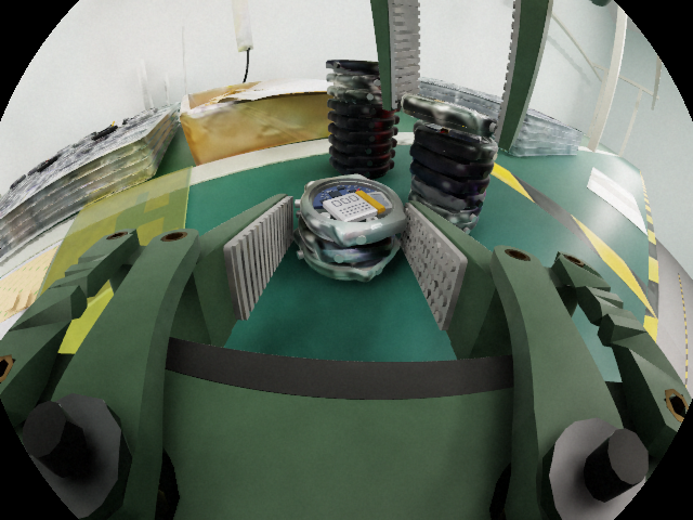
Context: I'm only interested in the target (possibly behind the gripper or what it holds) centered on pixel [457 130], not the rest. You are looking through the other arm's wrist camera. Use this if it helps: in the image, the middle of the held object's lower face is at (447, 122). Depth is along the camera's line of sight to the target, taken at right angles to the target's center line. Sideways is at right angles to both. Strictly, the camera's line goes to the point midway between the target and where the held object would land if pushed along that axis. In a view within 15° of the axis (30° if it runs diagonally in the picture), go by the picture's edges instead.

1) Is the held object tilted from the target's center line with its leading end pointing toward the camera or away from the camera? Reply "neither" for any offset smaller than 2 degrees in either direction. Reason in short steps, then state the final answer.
If it were straight, the held object would be seen about 80° from end-on
It's seen about 84° from end-on
Its back end leans 84 - 80 = 4° away from the camera, so its leading end points toward the camera
Answer: toward
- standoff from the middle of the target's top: 4.6 mm
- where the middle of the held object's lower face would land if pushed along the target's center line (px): (445, 131)
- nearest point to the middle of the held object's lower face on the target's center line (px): (459, 122)
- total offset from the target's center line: 13.7 mm
